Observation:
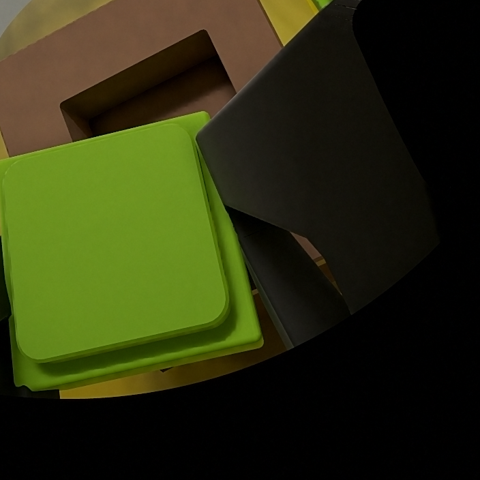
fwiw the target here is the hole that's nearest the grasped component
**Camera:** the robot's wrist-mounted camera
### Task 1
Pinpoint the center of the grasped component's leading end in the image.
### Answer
(144,265)

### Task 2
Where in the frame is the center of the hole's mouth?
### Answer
(161,140)

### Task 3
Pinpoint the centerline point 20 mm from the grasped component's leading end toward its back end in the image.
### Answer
(115,241)

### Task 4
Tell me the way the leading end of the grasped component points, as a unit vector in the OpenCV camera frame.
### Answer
[0.14, 0.36, 0.92]

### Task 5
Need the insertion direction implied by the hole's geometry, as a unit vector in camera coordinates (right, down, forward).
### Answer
[0.26, 0.21, 0.94]

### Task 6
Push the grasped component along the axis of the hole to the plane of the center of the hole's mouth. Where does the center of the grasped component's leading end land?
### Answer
(162,266)

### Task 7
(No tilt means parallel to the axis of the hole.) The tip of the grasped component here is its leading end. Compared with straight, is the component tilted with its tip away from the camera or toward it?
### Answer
It's tilted with its tip away from the camera.

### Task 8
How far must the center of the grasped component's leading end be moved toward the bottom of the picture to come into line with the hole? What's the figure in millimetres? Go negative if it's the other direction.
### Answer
-21.2

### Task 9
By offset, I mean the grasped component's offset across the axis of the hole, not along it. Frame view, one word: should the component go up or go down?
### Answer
up

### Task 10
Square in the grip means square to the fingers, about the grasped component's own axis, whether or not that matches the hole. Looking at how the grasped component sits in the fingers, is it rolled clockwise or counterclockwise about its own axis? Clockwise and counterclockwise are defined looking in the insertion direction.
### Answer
Clockwise

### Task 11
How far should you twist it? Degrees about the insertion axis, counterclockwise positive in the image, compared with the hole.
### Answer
+10

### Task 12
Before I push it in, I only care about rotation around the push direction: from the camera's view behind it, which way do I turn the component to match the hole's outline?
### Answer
Counterclockwise

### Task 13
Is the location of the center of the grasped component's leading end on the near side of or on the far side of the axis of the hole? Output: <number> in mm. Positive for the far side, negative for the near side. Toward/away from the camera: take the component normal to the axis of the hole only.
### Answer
-8.6

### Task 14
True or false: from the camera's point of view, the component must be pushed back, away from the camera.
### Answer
True

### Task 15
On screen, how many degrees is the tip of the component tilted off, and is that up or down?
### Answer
10°, down

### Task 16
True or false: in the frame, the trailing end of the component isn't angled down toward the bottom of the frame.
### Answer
True

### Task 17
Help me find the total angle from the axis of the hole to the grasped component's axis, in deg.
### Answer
11°
